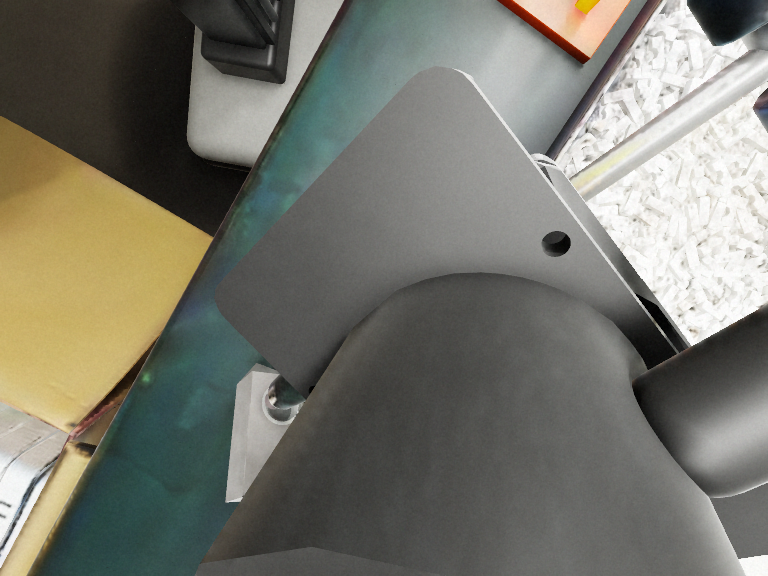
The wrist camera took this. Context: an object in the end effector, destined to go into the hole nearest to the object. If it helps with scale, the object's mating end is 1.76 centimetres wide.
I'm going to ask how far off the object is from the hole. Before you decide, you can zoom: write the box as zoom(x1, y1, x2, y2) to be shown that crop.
zoom(200, 350, 320, 470)
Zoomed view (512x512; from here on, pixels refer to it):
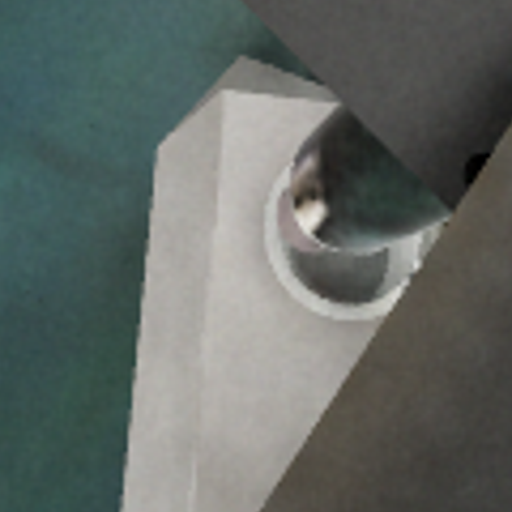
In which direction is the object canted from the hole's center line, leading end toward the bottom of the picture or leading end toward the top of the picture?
down
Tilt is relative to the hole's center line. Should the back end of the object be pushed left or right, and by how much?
Left, 10°
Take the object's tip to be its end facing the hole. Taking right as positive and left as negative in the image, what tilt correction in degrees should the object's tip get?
10°
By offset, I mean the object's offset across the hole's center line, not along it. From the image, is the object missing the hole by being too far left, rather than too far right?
Yes
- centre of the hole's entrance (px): (351, 228)
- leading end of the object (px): (304, 220)
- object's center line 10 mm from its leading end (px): (347, 190)
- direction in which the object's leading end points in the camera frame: [-0.71, 0.53, 0.47]
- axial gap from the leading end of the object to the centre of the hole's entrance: 3.1 mm
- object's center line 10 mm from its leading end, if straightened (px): (334, 199)
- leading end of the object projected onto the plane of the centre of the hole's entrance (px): (295, 226)
